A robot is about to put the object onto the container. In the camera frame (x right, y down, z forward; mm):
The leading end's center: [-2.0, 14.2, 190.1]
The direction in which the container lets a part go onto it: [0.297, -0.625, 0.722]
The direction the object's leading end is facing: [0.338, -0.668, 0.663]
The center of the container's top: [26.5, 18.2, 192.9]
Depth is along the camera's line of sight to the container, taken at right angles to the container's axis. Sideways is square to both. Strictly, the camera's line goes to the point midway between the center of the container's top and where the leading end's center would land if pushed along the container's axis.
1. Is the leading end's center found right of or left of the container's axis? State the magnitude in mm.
27.8 mm left
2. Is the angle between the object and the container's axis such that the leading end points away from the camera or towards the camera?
towards
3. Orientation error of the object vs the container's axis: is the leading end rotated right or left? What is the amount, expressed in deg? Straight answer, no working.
2° right
